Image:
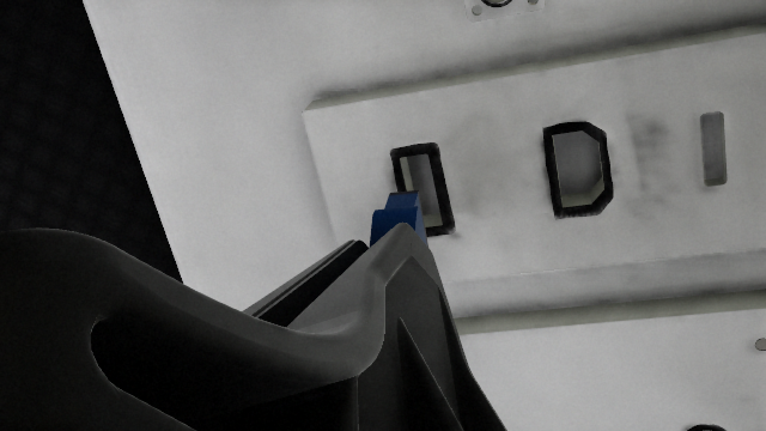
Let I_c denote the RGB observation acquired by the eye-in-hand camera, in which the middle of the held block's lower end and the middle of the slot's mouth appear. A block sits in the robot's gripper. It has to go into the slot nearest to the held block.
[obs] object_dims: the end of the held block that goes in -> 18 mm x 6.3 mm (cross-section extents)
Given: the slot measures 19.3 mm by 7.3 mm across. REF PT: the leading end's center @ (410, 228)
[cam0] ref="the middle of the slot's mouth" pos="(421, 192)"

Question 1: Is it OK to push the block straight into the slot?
Not yet. Tilt the block's back end 3.3 deg towards the camera, pivoting on its leading end. Twist it 2.8 deg counterclockwise, as seen from its back end. Then slide it straight in.
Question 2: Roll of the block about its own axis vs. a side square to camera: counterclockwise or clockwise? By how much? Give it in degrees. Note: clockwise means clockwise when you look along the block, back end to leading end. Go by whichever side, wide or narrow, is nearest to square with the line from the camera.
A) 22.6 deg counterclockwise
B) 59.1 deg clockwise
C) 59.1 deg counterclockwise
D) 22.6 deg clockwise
A
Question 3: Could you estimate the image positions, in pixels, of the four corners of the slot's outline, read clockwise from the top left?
(398, 157), (428, 153), (443, 226), (414, 230)
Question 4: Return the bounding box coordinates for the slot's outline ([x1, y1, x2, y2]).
[398, 153, 443, 230]
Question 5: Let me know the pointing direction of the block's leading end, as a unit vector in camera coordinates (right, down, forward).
[0.16, -0.47, 0.87]
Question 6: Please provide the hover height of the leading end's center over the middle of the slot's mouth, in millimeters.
20.3 mm
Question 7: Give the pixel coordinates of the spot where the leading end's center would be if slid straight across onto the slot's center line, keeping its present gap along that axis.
(408, 228)
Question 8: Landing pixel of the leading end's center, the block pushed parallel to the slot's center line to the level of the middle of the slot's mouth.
(423, 192)
